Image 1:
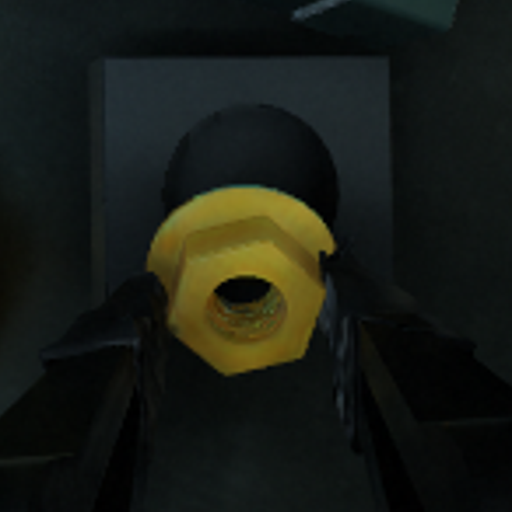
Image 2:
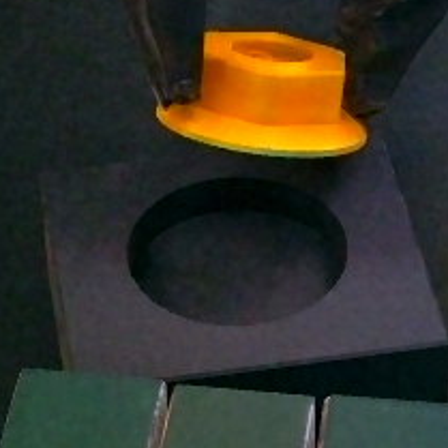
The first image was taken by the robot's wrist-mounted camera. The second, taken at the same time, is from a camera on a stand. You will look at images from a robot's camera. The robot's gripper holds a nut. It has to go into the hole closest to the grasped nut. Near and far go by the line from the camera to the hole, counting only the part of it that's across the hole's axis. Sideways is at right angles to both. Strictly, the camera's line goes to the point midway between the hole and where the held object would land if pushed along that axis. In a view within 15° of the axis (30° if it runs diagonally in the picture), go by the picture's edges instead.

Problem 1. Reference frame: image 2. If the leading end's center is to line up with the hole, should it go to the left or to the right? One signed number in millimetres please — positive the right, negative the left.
-4.4

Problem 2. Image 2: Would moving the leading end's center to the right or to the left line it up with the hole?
left
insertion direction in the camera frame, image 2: [0.01, 0.74, 0.67]
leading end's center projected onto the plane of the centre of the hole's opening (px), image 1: [222, 258]
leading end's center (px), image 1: [242, 271]
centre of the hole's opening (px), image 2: [237, 248]
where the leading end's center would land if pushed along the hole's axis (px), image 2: [262, 194]
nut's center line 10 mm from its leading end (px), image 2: [269, 66]
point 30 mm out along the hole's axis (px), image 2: [233, 105]
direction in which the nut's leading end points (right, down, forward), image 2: [-0.13, 0.94, 0.30]

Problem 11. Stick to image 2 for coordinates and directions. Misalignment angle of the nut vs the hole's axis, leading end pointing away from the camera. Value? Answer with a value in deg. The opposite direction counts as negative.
-24
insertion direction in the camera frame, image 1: [-0.22, 0.03, 0.97]

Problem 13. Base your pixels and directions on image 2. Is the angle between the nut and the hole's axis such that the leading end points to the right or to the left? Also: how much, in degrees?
8 degrees left
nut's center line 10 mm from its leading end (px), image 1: [245, 302]
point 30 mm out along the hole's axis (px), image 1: [302, 208]
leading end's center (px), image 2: [261, 125]

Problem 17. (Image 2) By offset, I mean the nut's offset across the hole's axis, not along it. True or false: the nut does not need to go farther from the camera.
True

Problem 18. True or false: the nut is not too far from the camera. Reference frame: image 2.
False
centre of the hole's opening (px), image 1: [252, 194]
